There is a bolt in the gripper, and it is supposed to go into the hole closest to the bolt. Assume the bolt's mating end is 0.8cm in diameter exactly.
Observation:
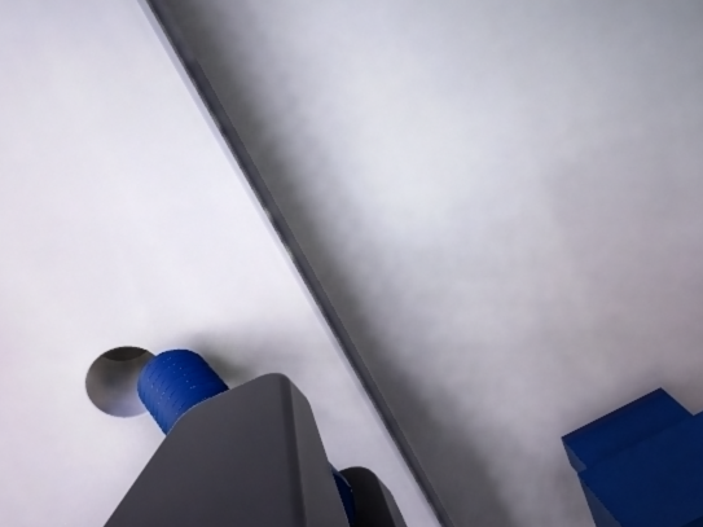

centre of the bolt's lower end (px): (172, 379)
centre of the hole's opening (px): (127, 383)
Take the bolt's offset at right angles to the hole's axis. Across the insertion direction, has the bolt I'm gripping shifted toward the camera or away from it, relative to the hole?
It has shifted toward the camera.
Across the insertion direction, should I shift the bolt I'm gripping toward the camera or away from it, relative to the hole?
I should shift it away from the camera.
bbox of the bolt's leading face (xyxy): [136, 345, 206, 412]
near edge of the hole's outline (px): (121, 347)
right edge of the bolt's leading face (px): (206, 369)
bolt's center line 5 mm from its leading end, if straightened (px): (176, 402)
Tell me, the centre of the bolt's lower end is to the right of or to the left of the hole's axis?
right
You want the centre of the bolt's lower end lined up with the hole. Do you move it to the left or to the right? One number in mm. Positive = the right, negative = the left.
-4.9
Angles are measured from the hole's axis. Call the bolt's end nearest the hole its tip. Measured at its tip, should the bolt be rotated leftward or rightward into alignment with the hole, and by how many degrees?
Rightward, 15°
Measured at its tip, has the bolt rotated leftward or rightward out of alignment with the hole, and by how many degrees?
Leftward, 15°
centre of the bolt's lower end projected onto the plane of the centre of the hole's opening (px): (169, 363)
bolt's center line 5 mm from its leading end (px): (189, 401)
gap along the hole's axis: 3.7 mm
